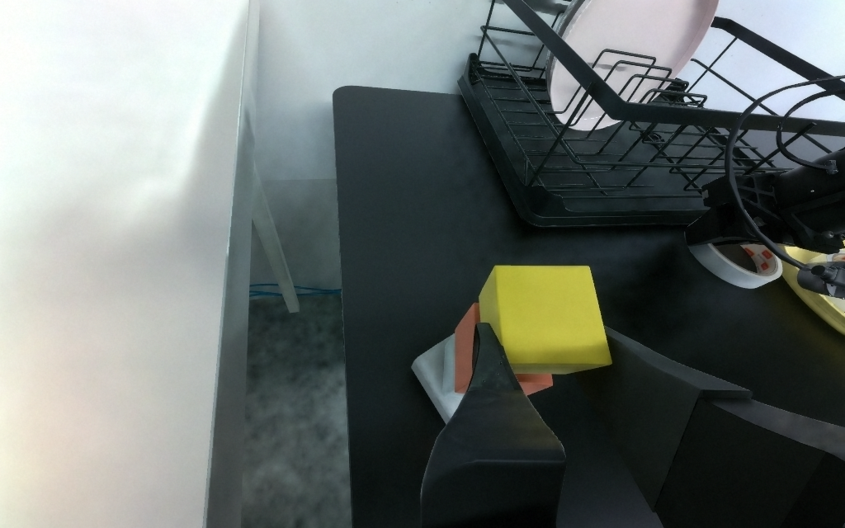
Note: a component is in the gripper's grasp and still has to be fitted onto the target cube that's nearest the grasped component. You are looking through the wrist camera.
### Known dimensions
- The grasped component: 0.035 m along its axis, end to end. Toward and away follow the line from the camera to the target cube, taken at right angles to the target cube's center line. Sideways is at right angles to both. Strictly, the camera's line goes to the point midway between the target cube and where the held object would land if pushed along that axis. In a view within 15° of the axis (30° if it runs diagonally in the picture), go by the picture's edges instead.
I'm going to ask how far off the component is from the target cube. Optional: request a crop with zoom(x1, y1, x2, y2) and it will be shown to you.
zoom(450, 270, 600, 420)
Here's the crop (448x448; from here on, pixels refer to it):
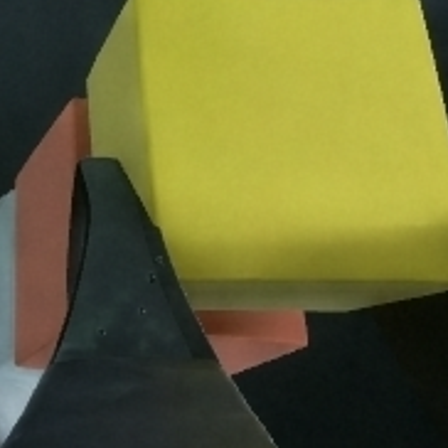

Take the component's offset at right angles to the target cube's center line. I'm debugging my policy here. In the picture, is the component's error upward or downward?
Upward

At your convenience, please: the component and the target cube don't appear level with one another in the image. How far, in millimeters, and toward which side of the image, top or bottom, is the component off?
Toward the top, 1 mm

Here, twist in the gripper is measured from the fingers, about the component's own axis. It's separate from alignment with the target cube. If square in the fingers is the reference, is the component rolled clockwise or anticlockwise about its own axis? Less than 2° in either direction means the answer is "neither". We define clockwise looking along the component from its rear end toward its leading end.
neither

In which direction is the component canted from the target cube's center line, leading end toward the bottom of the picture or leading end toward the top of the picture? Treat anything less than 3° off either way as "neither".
neither

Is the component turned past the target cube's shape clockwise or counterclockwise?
counterclockwise

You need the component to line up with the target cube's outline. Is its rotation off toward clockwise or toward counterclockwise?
It's off toward counterclockwise.

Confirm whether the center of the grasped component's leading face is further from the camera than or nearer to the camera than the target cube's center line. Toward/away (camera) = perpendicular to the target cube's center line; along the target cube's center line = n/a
further

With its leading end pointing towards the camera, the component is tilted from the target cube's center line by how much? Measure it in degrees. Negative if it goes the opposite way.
-14
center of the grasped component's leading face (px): [209, 188]
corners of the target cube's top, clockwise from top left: [71, 94], [274, 123], [314, 347], [79, 321]
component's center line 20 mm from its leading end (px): [253, 154]
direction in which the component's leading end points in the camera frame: [0.02, 0.42, 0.91]
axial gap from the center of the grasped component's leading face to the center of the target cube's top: 6 mm
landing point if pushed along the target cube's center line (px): [191, 202]
